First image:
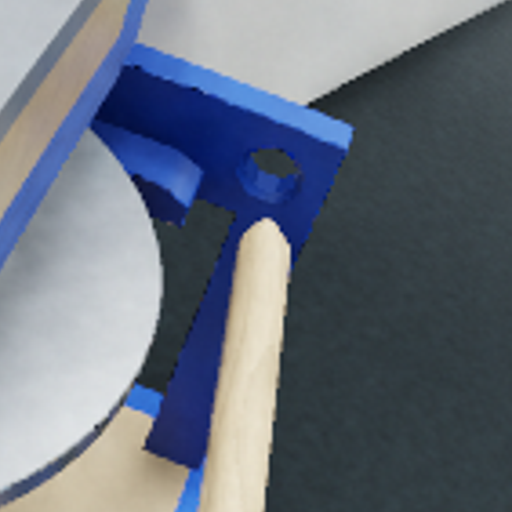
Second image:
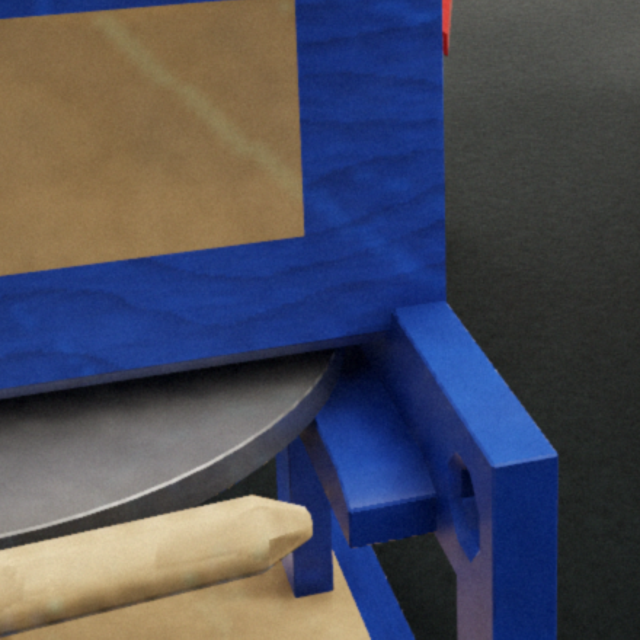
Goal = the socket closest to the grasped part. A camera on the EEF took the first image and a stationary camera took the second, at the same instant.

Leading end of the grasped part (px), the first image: (266, 227)
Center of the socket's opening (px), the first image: (270, 174)
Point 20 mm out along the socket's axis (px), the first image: (245, 240)
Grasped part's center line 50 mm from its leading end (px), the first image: (238, 446)
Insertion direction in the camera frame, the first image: [0.28, -0.76, 0.59]
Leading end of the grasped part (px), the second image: (308, 522)
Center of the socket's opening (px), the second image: (464, 506)
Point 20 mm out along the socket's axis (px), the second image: (296, 539)
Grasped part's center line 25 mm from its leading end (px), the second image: (84, 574)
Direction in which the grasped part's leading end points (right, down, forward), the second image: [0.89, -0.10, 0.44]
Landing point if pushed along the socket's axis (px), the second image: (470, 490)
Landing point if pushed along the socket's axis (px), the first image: (289, 164)
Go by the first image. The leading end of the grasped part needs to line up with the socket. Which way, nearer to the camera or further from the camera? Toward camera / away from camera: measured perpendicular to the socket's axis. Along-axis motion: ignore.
Further
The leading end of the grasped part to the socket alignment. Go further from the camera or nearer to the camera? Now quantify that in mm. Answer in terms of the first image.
Further, 3.4 mm
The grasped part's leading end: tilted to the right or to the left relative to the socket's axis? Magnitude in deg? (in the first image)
Left, 8 deg
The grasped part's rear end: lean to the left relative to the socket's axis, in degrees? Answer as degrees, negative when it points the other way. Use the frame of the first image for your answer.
-8
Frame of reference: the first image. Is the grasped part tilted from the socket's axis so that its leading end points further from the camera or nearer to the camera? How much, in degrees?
Further, 3 deg
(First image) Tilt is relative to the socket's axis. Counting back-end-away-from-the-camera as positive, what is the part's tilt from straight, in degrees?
-3 degrees
